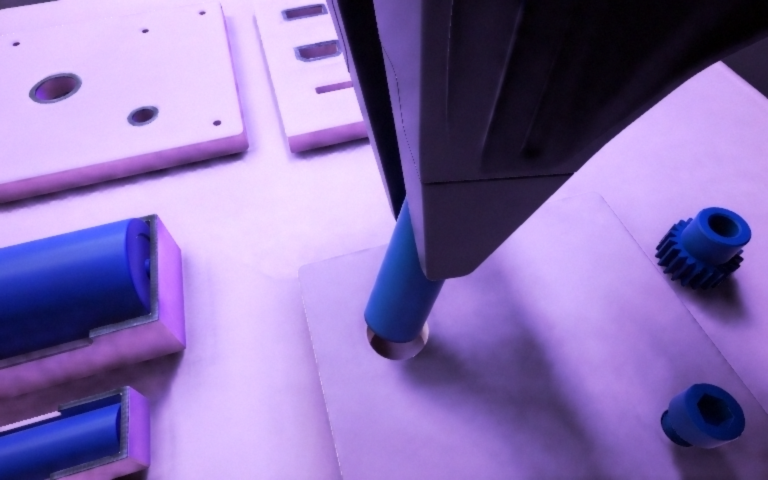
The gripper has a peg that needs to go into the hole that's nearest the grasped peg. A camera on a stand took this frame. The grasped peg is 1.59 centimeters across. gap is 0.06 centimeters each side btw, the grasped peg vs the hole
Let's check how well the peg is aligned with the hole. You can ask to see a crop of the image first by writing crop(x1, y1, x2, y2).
crop(340, 250, 500, 410)
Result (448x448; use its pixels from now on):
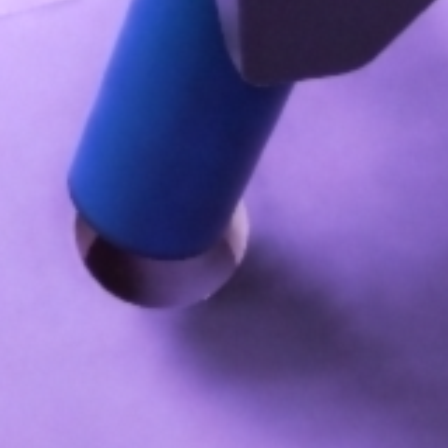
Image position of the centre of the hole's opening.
x=161, y=225
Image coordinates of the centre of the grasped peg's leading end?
x=147, y=198
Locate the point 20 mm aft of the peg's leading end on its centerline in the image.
x=213, y=39
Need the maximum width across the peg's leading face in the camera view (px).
168 px
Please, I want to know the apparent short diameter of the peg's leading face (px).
114 px
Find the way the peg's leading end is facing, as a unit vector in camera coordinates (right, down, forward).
[-0.28, 0.78, 0.56]
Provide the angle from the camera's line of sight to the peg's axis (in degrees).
47°
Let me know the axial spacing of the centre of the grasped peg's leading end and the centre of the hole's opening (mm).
8.8 mm
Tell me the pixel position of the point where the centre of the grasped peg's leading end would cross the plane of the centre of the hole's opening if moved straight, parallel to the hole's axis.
x=147, y=237
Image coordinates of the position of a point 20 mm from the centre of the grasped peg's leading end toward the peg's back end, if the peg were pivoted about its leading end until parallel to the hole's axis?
x=146, y=92
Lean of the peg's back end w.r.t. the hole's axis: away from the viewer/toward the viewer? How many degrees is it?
away, 20°
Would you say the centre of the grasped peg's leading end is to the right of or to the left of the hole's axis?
left
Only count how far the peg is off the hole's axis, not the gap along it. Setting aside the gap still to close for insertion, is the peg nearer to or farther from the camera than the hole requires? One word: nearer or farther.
nearer
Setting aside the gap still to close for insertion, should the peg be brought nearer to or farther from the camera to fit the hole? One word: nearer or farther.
farther
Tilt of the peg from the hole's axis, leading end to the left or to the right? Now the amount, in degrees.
left, 17°
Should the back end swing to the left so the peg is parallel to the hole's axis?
yes
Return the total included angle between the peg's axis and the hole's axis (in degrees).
25°
